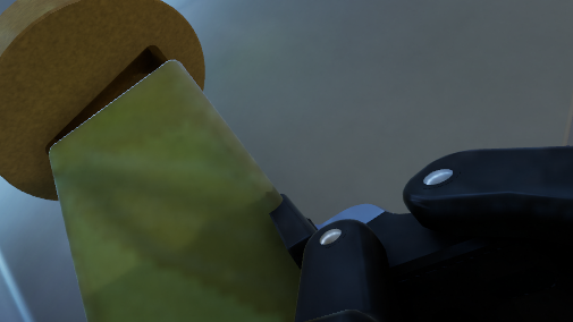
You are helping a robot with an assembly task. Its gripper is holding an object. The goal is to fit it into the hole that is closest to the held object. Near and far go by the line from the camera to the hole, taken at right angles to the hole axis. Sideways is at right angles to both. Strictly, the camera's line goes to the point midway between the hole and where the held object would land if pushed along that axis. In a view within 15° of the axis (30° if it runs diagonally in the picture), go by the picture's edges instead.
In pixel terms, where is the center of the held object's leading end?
(121, 111)
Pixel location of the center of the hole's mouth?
(115, 108)
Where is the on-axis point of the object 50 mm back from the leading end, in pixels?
(170, 215)
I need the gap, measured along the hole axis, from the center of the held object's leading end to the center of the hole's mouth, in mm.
10.2 mm
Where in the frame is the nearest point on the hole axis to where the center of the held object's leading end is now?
(124, 119)
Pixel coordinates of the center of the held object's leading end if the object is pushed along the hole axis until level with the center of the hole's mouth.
(112, 100)
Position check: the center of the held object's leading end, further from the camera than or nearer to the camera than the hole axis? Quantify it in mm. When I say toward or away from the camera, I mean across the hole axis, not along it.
Nearer, 4.6 mm
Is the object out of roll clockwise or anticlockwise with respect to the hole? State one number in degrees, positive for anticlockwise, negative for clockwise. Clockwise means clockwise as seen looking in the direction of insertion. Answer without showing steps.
0
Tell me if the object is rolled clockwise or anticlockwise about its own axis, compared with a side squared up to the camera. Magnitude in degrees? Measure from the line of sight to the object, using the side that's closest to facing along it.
Anticlockwise, 17 deg
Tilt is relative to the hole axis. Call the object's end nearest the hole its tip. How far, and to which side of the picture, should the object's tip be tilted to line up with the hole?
11° to the left
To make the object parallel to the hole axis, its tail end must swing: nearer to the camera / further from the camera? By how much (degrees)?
Nearer, 10 deg
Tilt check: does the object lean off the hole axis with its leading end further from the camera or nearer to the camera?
Nearer
